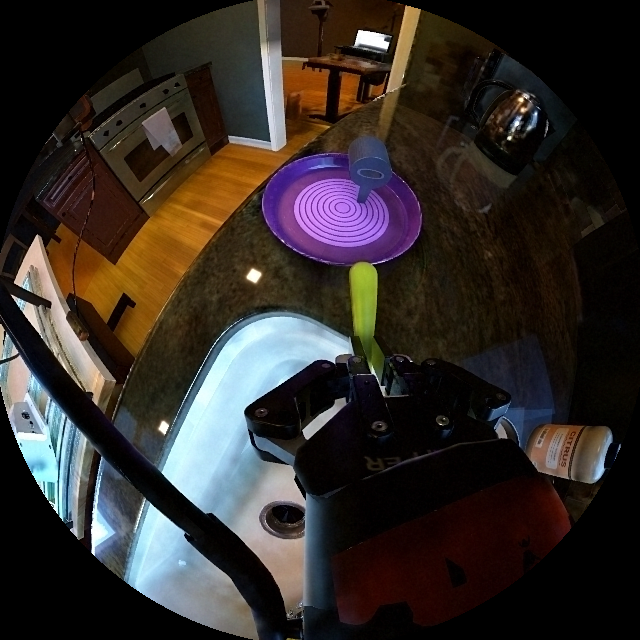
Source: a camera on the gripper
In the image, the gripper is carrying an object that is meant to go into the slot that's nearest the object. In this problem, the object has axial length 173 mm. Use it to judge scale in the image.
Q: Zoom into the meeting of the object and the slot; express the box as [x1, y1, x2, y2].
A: [190, 70, 480, 360]
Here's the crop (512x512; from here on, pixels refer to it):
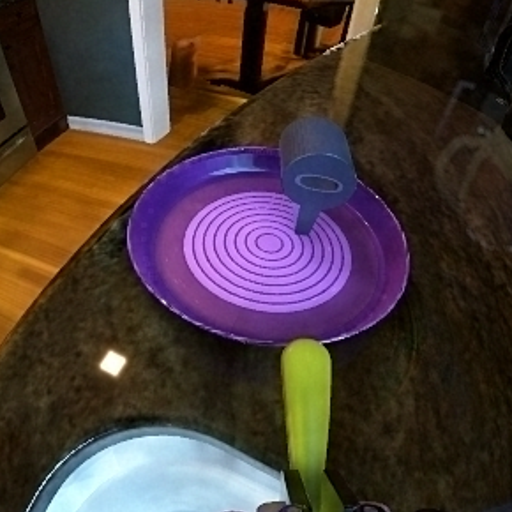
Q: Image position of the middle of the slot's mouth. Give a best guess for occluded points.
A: [319, 183]
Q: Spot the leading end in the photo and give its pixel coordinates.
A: [305, 338]
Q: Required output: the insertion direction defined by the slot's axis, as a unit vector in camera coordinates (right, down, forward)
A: [0.06, -0.96, 0.26]
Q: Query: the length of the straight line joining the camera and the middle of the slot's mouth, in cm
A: 26.0 cm
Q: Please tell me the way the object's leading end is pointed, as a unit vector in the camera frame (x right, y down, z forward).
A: [0.01, -1.00, 0.03]
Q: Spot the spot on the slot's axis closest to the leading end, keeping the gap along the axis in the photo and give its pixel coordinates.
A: [335, 337]
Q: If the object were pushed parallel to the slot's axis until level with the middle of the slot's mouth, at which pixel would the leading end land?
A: [297, 184]
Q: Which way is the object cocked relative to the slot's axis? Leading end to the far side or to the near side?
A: Near side
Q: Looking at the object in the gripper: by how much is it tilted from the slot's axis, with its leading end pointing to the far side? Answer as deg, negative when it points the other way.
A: -14
